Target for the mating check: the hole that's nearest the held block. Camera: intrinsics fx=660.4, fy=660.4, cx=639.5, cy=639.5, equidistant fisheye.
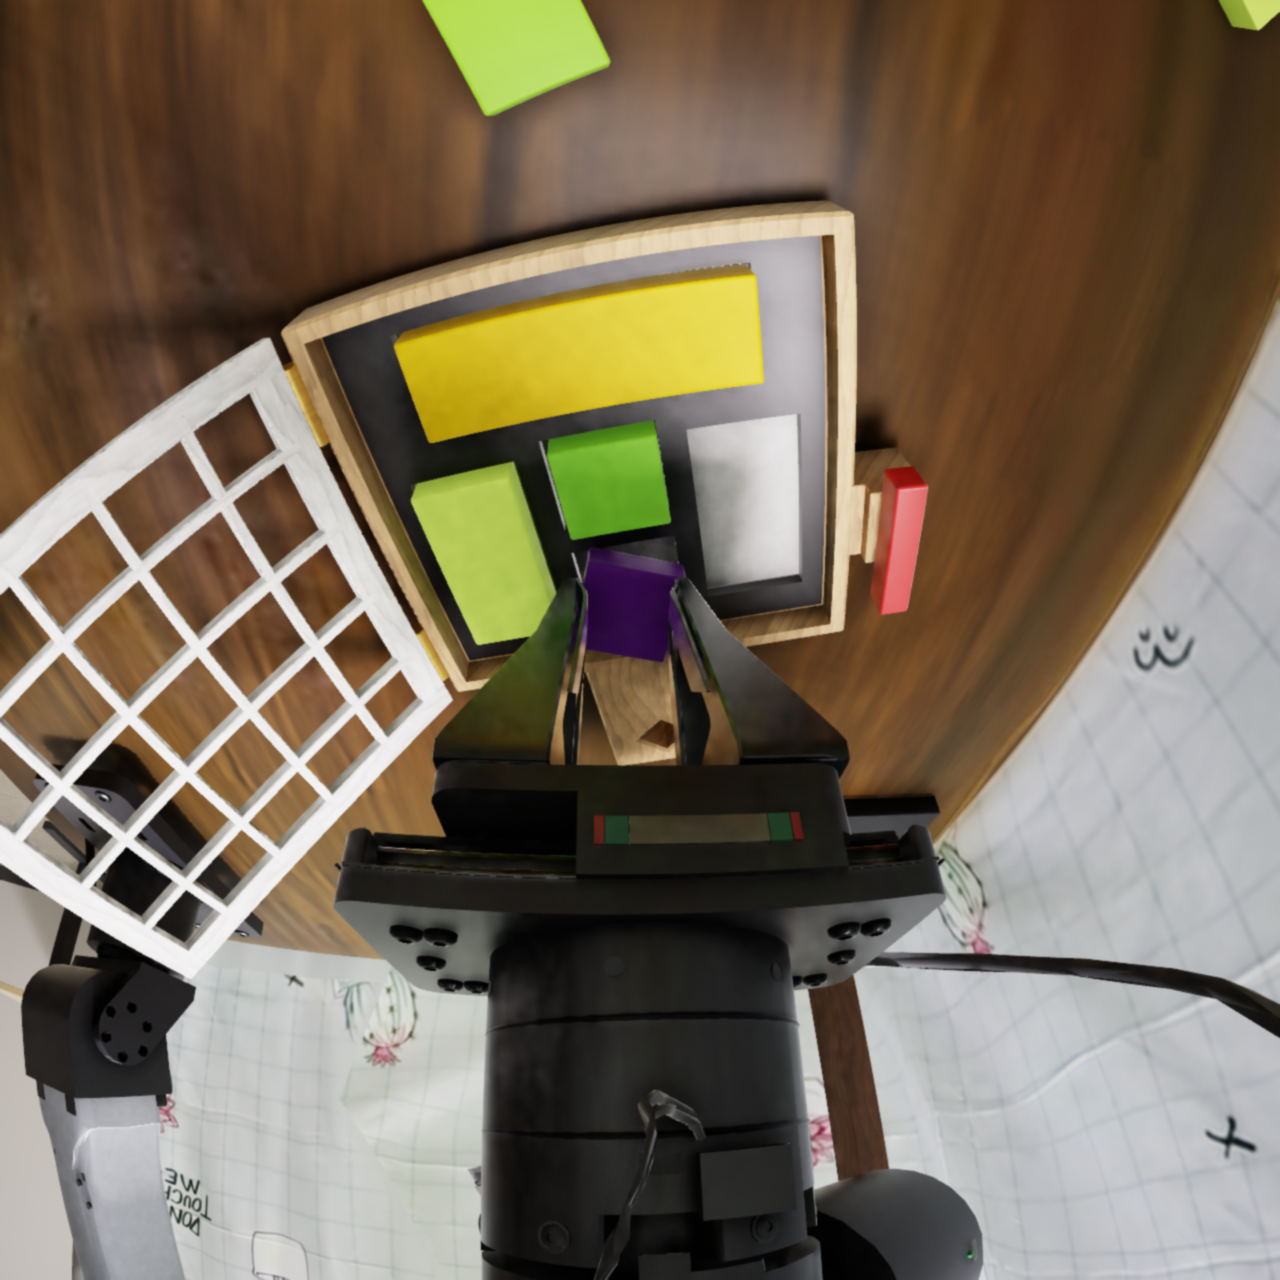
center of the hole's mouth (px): (631, 582)
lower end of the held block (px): (626, 596)
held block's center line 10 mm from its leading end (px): (627, 613)
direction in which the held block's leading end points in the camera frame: [-0.04, -0.51, 0.86]
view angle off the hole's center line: 41°
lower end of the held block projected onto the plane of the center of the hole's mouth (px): (625, 583)
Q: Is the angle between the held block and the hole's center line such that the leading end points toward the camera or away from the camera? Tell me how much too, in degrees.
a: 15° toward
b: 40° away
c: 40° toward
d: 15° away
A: d
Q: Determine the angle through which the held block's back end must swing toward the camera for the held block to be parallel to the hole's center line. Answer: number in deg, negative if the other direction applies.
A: -15
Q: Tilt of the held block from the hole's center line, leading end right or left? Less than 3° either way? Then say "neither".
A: neither
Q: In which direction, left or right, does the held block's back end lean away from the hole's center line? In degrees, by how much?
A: 0°
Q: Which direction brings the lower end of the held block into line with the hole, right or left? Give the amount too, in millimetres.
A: right, 1.7 mm
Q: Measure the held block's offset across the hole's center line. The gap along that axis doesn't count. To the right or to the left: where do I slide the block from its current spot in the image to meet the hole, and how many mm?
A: To the right, 1.7 mm
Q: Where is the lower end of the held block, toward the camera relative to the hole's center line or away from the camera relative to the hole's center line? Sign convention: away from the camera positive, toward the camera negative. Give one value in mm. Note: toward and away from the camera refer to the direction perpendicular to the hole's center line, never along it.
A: 0.2
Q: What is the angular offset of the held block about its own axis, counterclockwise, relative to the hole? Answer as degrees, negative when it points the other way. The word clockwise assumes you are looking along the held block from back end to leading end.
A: -23
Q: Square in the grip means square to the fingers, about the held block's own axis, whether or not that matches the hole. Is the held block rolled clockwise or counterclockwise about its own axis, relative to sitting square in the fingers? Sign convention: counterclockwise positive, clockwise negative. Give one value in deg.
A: -10
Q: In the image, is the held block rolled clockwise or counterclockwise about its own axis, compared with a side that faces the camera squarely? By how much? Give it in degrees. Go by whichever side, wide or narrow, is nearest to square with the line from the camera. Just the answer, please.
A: clockwise, 15°
